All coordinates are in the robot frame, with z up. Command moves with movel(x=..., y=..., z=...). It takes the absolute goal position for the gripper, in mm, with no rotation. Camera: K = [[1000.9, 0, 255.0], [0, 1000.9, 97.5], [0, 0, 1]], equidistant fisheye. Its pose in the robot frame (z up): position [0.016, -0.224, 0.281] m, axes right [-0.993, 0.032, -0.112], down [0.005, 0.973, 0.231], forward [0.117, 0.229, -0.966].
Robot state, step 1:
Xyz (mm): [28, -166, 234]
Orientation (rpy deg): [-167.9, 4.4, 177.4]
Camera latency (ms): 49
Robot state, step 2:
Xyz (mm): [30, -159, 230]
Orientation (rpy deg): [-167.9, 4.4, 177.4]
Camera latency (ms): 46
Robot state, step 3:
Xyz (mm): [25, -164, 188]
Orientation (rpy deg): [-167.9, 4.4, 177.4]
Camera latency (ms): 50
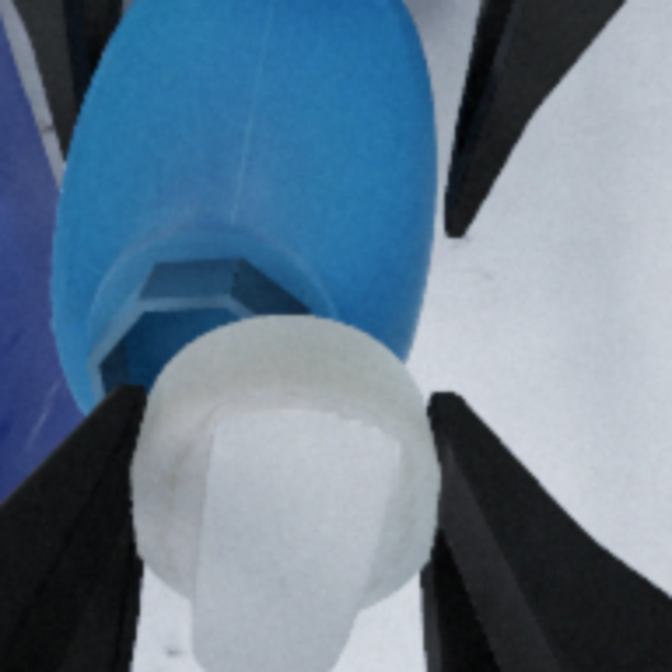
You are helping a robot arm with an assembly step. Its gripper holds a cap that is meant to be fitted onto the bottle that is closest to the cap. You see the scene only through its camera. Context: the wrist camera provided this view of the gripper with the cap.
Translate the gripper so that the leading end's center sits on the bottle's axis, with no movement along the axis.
movel(x=35, y=-167, z=188)
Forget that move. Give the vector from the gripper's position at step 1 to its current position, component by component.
[-3, 2, -46]
